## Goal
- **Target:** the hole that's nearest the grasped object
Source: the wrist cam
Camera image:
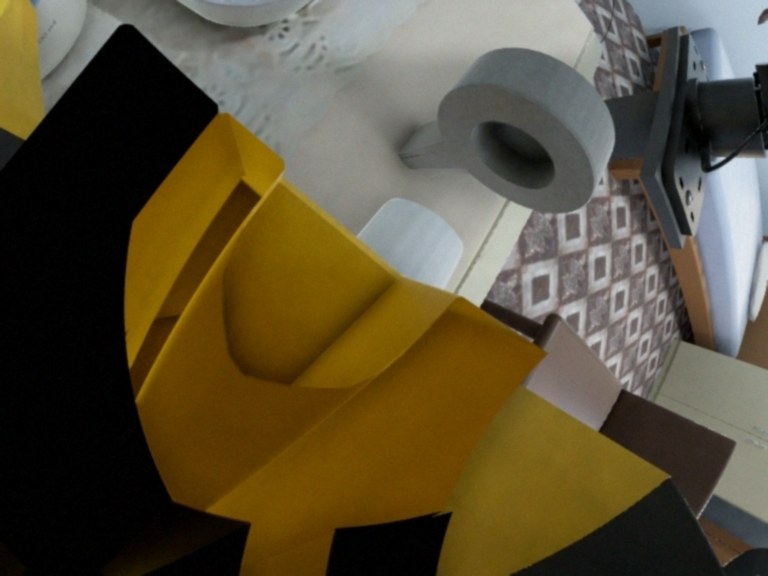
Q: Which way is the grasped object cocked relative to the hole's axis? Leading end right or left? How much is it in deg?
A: Left, 1°
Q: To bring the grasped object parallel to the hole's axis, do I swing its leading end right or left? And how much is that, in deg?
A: Right, 1°
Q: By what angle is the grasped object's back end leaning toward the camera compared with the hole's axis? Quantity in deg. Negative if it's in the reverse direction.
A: 5
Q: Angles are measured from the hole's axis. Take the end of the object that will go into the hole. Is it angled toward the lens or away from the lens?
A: Away from the lens
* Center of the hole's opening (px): (511, 157)
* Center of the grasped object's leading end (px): (425, 226)
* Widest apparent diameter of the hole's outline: 94 px
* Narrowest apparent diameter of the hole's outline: 51 px
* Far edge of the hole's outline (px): (497, 175)
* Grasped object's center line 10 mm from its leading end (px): (400, 262)
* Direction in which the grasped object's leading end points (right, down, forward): [0.55, -0.82, 0.16]
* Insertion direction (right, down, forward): [0.57, -0.82, 0.07]
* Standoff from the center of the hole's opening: 25 mm
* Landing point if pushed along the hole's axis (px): (481, 145)
